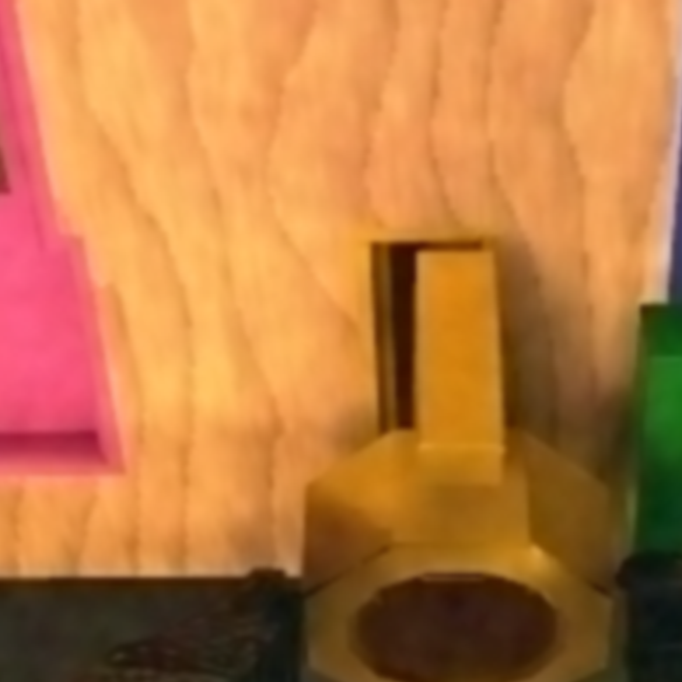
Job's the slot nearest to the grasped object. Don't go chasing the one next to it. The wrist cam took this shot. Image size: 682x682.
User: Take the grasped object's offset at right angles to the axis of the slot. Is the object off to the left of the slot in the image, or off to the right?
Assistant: It's off to the right.
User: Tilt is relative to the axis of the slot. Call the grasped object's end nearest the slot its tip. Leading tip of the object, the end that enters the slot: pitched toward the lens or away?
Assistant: Toward the lens
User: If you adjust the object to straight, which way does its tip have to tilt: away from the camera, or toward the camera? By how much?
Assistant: Away from the camera, 8 degrees
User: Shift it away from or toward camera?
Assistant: Away
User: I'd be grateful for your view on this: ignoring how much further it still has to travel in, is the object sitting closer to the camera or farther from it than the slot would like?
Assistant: closer
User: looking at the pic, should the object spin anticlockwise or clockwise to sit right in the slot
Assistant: anticlockwise
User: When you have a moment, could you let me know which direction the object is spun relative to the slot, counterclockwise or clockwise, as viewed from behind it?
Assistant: Clockwise
